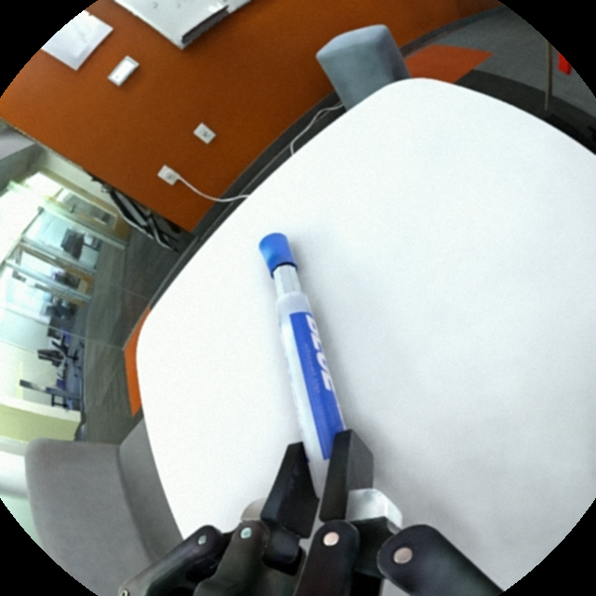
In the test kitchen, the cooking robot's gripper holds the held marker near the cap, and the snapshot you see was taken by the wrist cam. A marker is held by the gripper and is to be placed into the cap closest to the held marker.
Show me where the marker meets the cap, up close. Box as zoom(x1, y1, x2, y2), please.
zoom(250, 250, 350, 350)
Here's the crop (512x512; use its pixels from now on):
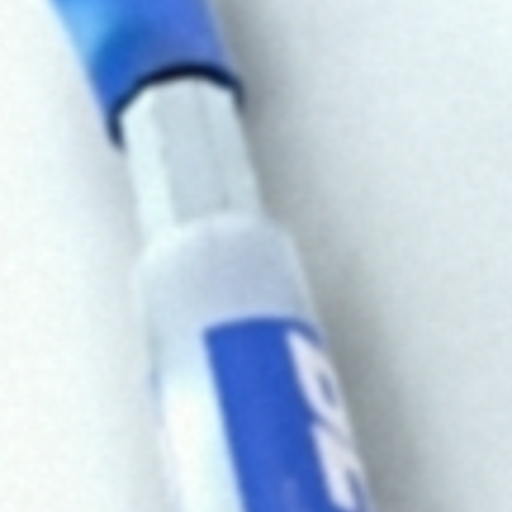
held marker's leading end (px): (178, 118)
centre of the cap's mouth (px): (175, 112)
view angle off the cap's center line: 51.0°
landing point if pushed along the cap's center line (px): (172, 104)
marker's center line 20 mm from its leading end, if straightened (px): (235, 265)
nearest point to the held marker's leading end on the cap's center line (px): (181, 126)
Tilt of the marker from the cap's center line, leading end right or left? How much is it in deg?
6.1° right
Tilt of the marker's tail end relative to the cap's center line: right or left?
left
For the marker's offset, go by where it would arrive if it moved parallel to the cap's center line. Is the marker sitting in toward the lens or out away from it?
in
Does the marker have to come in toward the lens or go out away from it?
out
